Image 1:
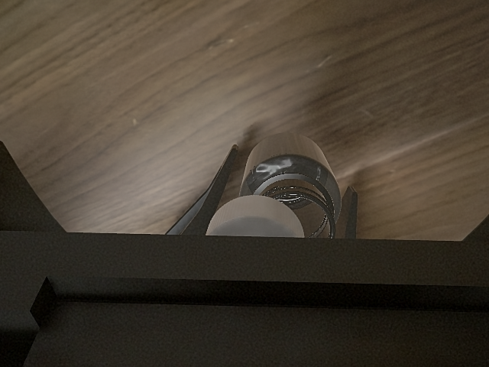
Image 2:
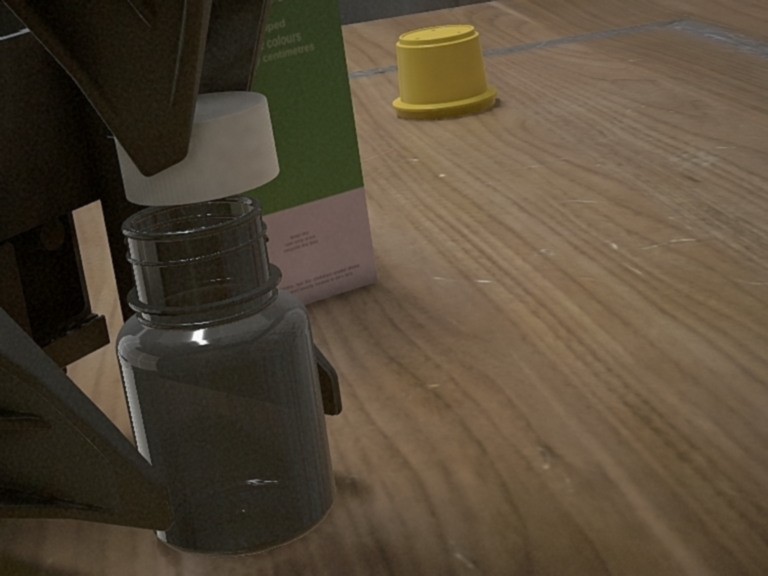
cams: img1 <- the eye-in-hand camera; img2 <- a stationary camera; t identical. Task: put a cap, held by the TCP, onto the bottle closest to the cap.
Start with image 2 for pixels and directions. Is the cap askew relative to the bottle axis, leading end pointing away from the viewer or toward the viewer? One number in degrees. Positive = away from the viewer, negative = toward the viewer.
0
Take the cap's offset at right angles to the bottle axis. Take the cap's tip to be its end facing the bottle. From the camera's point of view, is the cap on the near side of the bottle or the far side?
The far side.
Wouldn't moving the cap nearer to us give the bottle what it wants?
Yes
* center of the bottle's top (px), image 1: x=292, y=232
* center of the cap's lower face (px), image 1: x=255, y=240
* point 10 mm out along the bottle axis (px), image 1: x=293, y=244
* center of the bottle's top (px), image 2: x=191, y=212
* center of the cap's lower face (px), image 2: x=203, y=183
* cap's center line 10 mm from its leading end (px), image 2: x=195, y=143
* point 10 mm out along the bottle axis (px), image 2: x=184, y=171
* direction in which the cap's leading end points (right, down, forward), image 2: [0.15, 0.94, 0.30]
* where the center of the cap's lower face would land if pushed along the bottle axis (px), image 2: x=205, y=196
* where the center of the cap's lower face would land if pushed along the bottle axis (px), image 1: x=255, y=236
